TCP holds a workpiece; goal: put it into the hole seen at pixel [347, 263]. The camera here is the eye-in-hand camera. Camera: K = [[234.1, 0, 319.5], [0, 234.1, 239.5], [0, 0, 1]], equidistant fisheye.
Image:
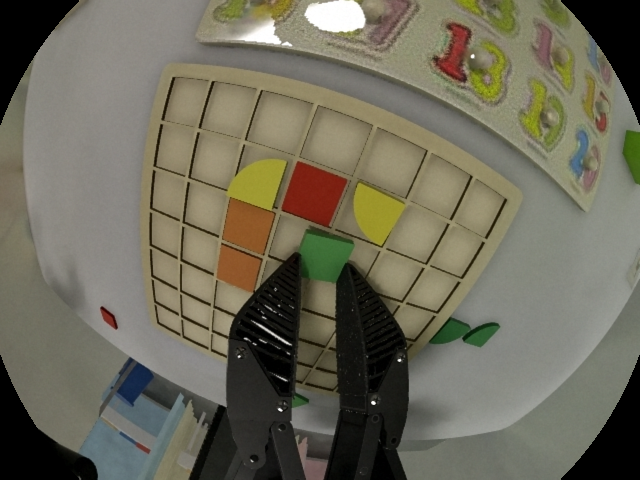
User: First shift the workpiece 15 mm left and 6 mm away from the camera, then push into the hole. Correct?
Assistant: Not yet. That move goes the wrong way. Tilt the workpiece's tail end 15° left and 7° toward the camera, pivoting on its leading end. Move the workpiece 15 mm right and 6 mm away from the camera. Then slide it straight in.
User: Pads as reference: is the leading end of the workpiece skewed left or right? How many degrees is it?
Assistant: Hard to tell from this view: somewhere between 17° left and 11° right. A closer look or another angle would help.
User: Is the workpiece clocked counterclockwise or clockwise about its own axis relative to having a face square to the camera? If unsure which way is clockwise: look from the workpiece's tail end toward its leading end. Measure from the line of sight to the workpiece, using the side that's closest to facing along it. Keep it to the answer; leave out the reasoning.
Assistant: Clockwise
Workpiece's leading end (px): (321, 255)
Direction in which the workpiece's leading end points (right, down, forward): [-0.17, -0.51, 0.84]
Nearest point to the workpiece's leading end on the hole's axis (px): (347, 267)
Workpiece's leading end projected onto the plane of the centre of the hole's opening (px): (322, 251)
